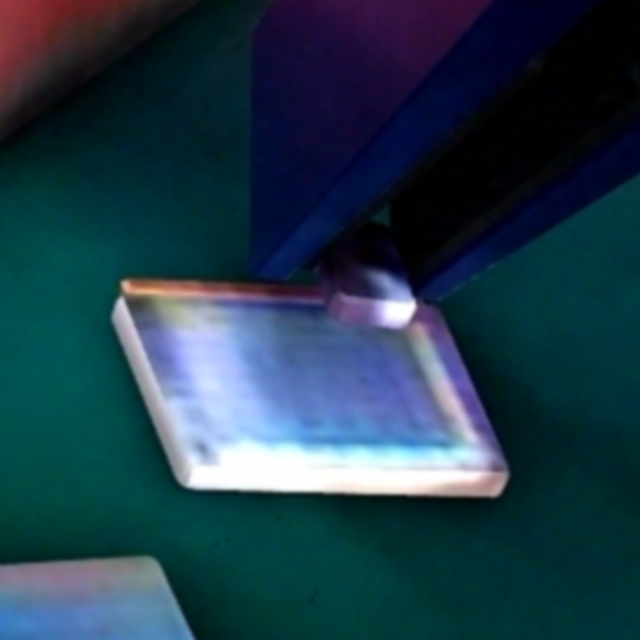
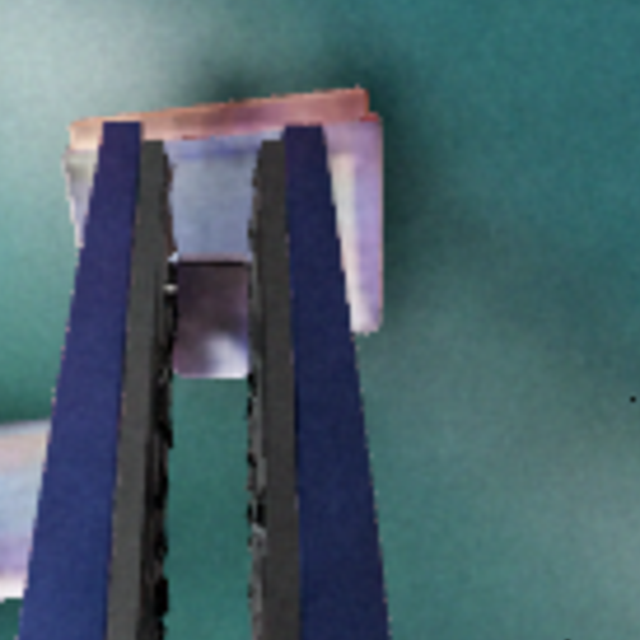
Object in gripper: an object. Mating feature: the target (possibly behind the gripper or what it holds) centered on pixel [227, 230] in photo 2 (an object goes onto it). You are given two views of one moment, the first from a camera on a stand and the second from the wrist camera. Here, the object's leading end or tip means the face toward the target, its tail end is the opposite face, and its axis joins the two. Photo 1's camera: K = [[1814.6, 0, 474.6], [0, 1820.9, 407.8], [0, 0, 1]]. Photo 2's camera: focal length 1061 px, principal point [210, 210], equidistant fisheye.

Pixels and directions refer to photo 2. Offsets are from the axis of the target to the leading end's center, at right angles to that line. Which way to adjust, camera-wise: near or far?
Near.
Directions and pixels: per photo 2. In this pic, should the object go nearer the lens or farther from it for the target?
Nearer
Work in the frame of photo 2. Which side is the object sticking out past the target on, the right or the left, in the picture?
left
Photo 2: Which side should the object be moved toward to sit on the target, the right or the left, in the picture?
right
